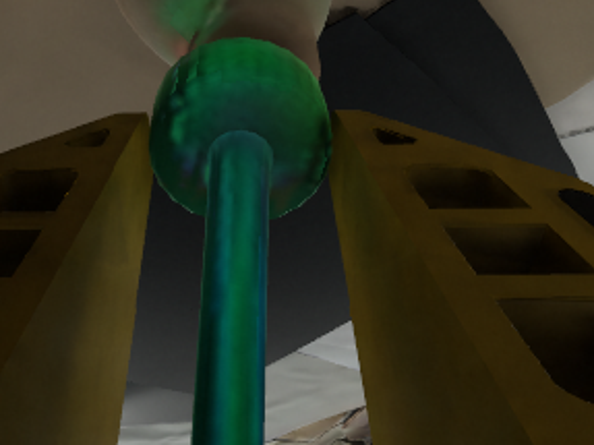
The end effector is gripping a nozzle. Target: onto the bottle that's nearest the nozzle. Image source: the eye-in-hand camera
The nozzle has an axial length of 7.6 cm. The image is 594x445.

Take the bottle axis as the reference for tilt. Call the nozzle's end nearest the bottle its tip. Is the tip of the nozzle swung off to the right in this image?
Yes.
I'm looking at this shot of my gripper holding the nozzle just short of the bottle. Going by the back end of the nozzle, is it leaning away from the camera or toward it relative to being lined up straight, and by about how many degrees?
Toward the camera, 19°
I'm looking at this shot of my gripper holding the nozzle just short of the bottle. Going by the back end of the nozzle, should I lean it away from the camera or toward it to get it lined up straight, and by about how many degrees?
Away from the camera, 19°
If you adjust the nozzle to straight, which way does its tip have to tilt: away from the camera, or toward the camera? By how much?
Toward the camera, 19 degrees
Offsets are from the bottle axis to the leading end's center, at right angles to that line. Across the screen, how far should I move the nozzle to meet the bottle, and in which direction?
5.7 mm to the right
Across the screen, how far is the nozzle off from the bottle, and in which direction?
5.7 mm to the left
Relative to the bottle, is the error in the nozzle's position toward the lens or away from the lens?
Toward the lens
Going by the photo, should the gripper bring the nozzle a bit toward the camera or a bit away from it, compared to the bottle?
A bit away from the camera, 1.3 mm.
